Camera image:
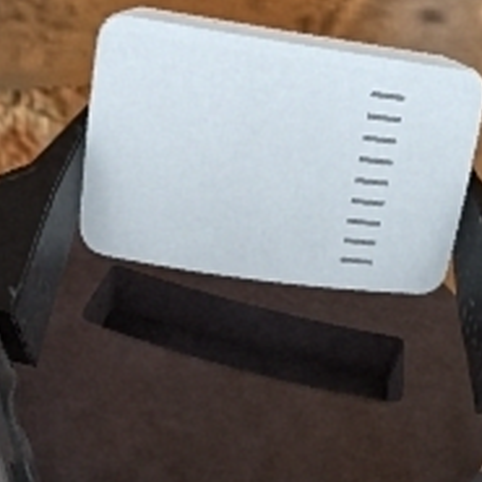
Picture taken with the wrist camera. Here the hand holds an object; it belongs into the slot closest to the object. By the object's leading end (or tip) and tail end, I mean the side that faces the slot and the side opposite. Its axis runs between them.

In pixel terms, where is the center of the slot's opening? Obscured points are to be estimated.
(246, 335)
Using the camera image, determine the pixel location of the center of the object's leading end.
(262, 262)
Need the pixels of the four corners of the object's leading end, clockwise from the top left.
(107, 217), (411, 257), (434, 297), (85, 254)
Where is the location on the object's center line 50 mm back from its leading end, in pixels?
(296, 45)
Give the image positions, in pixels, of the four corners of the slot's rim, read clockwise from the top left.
(113, 263), (404, 338), (402, 404), (77, 318)
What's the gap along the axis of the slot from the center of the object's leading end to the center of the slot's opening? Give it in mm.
26.7 mm
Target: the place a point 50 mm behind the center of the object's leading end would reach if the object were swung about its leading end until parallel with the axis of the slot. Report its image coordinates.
(302, 62)
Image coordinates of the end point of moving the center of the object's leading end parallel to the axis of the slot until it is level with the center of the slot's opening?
(247, 337)
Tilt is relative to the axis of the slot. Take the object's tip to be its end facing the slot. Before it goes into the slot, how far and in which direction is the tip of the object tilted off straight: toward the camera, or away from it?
15° toward the camera
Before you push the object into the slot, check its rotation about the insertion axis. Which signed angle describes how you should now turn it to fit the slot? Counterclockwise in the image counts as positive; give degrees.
-11°
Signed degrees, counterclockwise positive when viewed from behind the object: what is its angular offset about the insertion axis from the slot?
+11
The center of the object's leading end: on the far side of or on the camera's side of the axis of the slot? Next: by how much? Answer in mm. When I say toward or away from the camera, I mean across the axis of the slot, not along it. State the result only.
Camera's side, 0.6 mm
